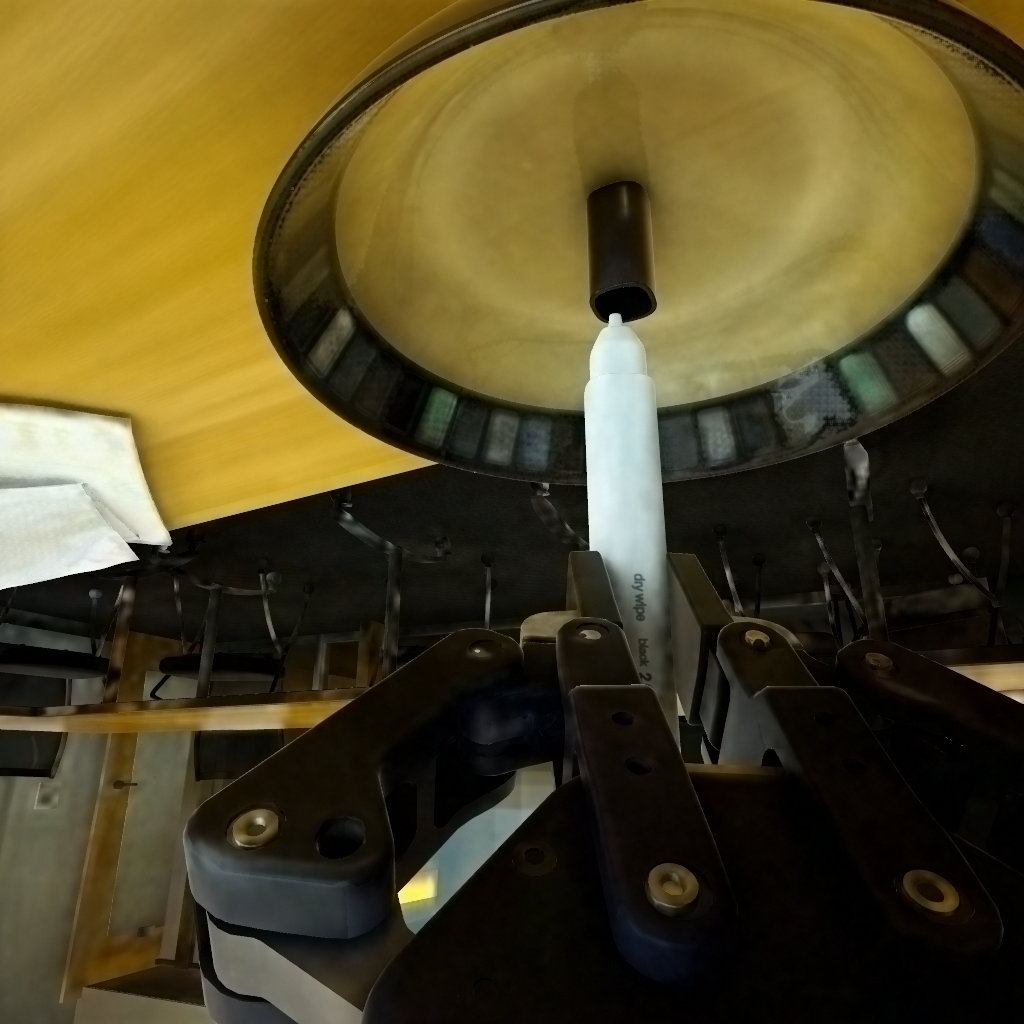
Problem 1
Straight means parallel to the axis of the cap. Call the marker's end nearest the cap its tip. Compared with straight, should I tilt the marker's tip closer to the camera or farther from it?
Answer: Closer to the camera.
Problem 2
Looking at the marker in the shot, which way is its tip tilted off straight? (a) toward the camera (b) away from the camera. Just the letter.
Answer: b
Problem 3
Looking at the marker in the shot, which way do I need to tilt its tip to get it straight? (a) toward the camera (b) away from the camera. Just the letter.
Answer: a
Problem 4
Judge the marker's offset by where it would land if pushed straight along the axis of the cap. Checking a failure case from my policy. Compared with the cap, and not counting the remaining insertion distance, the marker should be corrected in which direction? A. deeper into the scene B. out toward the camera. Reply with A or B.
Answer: A
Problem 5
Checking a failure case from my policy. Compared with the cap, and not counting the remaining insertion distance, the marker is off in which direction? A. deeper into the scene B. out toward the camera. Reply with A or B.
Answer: B
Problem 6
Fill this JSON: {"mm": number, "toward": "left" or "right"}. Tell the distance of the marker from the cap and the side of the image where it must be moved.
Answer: {"mm": 2, "toward": "right"}
